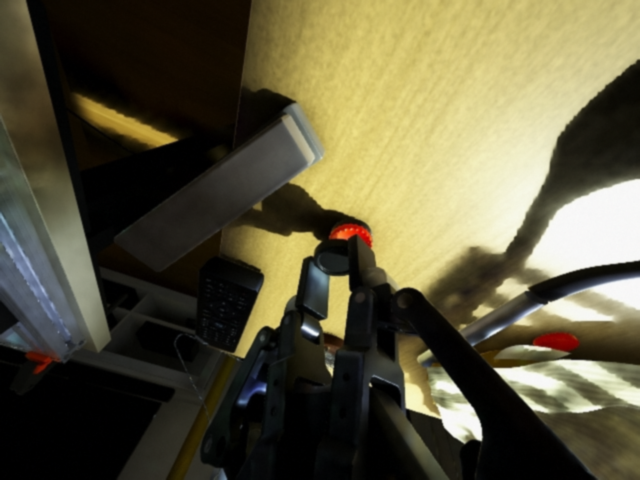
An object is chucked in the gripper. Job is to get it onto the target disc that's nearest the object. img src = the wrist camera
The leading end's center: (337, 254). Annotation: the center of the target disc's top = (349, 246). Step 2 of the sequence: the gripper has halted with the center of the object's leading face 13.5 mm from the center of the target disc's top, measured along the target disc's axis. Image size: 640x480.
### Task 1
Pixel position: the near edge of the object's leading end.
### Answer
(338, 238)
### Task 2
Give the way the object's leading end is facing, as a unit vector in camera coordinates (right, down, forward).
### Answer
[0.07, -0.71, 0.70]
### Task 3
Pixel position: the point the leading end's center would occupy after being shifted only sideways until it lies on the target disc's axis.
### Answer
(349, 258)
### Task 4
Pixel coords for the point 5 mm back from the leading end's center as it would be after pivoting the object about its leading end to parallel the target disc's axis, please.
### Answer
(337, 259)
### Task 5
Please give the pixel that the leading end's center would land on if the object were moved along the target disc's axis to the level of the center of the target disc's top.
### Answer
(338, 242)
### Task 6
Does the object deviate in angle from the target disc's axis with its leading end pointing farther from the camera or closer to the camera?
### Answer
Closer
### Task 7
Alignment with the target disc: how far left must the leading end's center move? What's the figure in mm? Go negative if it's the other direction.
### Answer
-8.2
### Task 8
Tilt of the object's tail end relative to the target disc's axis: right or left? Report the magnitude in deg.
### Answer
Right, 3°
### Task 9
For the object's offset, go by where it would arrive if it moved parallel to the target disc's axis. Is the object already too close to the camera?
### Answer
Yes
